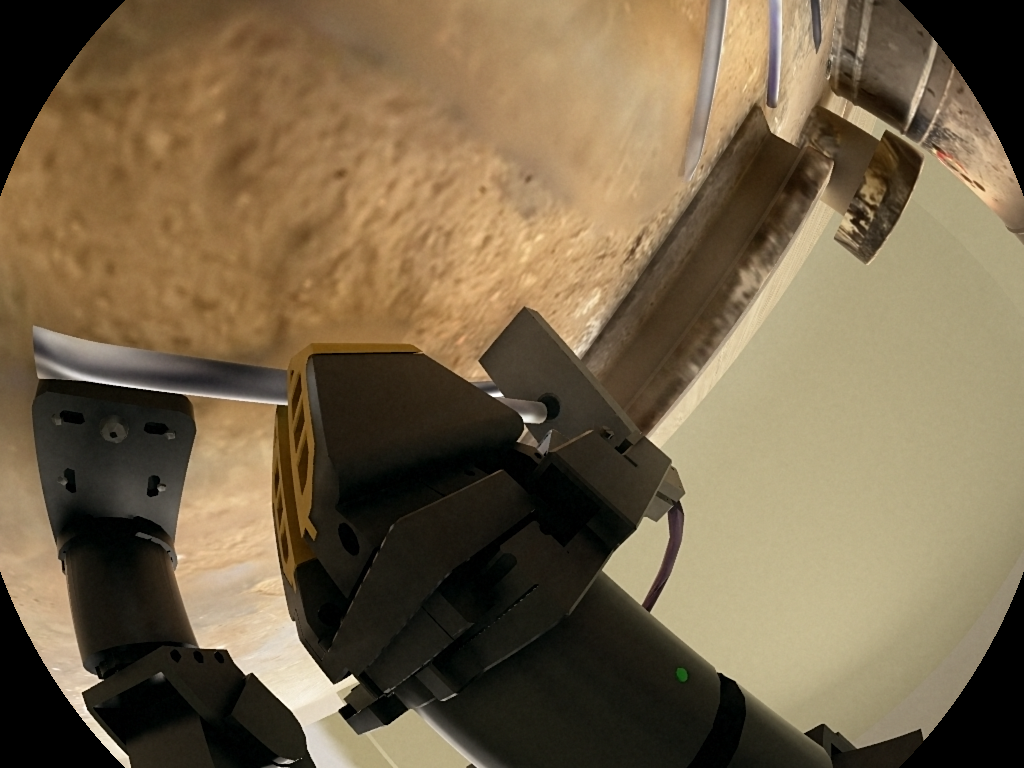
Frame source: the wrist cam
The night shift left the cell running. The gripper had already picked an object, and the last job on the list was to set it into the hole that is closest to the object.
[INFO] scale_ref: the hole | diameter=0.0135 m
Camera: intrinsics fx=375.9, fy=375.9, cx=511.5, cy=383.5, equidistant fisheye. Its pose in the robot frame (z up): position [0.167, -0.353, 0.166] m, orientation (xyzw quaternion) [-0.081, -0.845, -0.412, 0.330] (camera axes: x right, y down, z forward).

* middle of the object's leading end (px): (538, 412)
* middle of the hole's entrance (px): (548, 407)
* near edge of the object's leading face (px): (547, 412)
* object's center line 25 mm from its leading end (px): (505, 409)
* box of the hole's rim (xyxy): [538, 395, 560, 420]
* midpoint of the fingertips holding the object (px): (303, 380)
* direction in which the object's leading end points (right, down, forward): [0.68, 0.11, 0.72]
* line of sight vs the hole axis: 28 degrees
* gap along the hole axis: 10 mm
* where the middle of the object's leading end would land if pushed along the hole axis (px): (548, 412)
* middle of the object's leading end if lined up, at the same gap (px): (539, 408)

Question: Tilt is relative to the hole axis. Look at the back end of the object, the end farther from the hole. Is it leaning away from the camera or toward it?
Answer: Away

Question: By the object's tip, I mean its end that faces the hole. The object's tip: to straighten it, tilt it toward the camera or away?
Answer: Away, by 9°.

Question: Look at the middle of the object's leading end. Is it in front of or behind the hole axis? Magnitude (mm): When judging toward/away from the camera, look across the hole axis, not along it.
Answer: 1 mm behind

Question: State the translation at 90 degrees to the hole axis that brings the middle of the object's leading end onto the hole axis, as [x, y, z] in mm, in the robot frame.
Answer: [-1.2, -1.8, -1.2]

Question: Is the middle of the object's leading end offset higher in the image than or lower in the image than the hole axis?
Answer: lower

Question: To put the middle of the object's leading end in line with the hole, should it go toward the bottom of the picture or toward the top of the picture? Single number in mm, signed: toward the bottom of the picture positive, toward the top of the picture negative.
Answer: -2

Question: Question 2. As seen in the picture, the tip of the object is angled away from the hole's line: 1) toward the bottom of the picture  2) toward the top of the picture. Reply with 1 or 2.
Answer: 1

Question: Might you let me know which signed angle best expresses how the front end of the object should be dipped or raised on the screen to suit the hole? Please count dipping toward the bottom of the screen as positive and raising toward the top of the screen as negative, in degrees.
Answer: -5°

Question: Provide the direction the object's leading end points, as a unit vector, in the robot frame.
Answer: [-0.83, 0.52, 0.18]

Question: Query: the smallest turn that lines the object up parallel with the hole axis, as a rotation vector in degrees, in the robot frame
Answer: [-6, -9, -3]
